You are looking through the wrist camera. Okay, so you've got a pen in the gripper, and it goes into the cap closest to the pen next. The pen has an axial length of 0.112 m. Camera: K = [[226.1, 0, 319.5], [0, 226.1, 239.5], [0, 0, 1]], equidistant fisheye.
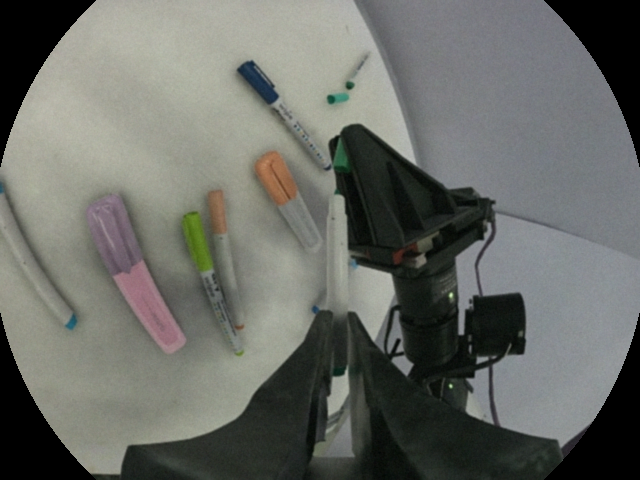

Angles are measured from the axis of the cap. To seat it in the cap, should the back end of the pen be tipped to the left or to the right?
left
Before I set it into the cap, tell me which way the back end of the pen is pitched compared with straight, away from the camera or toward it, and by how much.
Toward the camera by 14°
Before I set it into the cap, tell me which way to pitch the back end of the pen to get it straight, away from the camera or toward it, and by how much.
Away from the camera by 14°
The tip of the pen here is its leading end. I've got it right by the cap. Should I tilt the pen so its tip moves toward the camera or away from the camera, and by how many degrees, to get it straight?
Tip toward the camera, 14°
